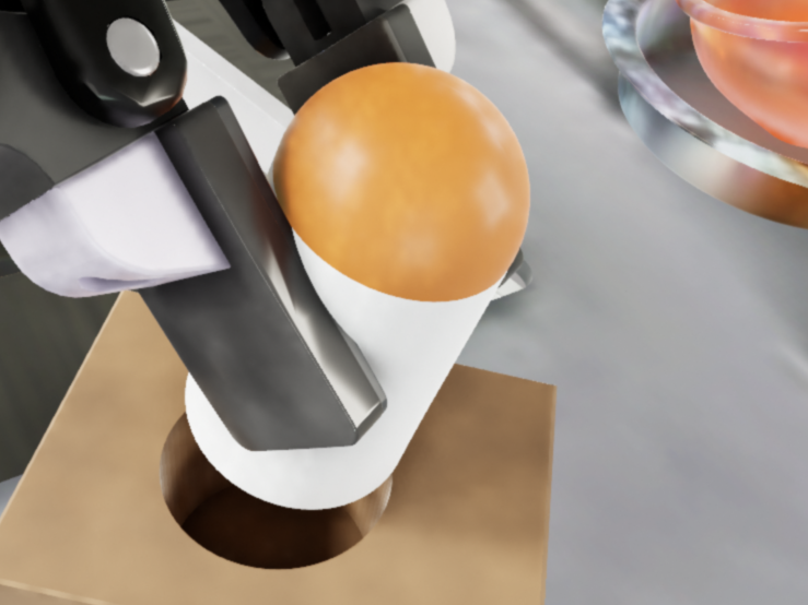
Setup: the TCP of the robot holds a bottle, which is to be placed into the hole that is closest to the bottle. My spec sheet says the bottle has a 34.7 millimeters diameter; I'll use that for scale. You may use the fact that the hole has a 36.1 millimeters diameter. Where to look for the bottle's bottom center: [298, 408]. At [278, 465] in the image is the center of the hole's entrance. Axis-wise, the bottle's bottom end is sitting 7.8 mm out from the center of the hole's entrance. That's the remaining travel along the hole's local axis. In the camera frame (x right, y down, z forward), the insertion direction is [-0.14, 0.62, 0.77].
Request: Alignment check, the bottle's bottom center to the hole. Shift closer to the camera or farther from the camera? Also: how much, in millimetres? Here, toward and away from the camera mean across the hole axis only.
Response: Closer, 6 mm
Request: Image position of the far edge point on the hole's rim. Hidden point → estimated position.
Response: [287, 377]
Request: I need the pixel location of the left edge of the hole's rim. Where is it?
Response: [160, 456]
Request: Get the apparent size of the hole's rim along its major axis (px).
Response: 233 px
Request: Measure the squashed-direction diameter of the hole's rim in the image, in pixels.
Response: 191 px
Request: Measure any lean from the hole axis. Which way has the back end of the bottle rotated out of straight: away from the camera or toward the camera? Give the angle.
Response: Toward the camera, 5°
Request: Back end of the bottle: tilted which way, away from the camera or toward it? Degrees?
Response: Toward the camera, 5°
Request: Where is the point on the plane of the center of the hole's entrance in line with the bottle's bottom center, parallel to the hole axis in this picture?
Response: [295, 438]
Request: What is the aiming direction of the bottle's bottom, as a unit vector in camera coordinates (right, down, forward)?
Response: [-0.33, 0.52, 0.79]
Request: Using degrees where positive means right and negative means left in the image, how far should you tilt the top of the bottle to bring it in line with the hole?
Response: -11°
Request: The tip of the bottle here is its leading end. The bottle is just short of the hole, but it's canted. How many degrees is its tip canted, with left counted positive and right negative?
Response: +11°
